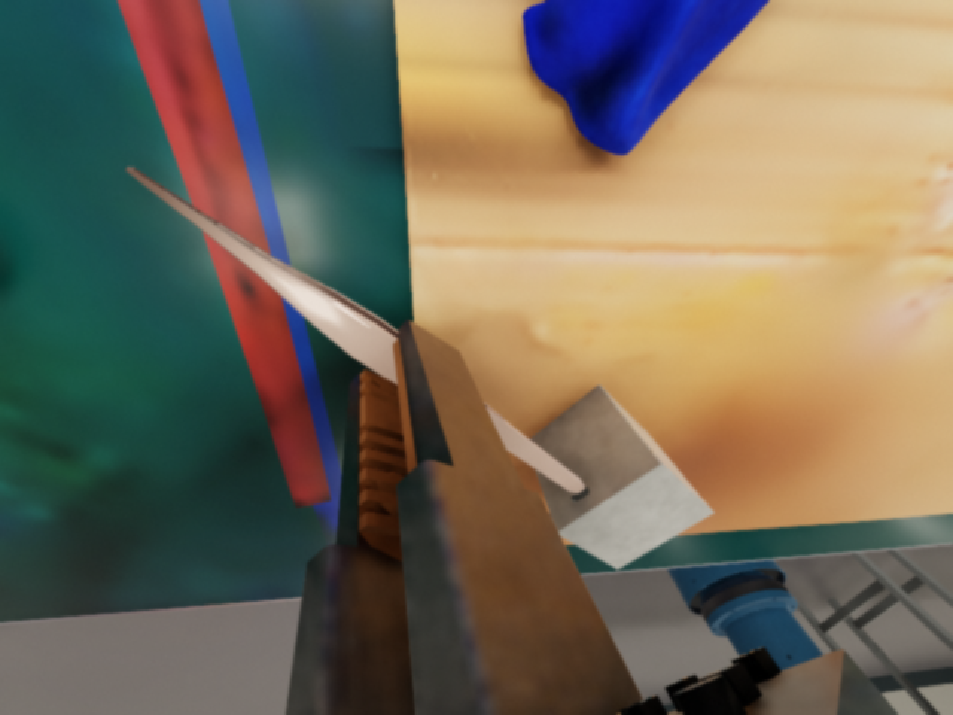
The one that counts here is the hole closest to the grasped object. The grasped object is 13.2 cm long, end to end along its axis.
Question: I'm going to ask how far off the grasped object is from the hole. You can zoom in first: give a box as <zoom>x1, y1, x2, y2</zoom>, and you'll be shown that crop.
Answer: <zoom>480, 440, 630, 590</zoom>
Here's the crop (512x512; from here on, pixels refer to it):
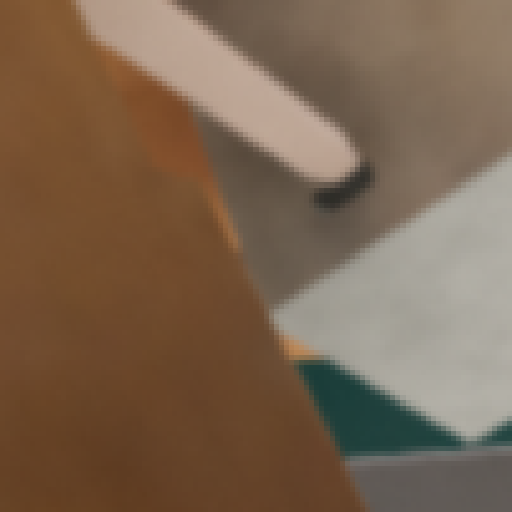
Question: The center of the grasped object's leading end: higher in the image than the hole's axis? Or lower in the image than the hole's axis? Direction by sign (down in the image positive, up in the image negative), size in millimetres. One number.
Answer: -1.6
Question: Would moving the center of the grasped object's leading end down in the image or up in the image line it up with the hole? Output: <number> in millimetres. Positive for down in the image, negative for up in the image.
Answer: 1.6
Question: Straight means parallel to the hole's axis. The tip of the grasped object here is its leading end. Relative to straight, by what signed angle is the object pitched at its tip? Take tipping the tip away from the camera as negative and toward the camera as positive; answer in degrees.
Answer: +3°
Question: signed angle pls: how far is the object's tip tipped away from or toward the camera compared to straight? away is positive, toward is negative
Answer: -3°
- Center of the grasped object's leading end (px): (342, 168)
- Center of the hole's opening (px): (343, 188)
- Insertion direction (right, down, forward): [0.70, 0.58, 0.42]
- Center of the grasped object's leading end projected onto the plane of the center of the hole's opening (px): (351, 174)
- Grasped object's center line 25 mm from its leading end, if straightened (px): (178, 50)
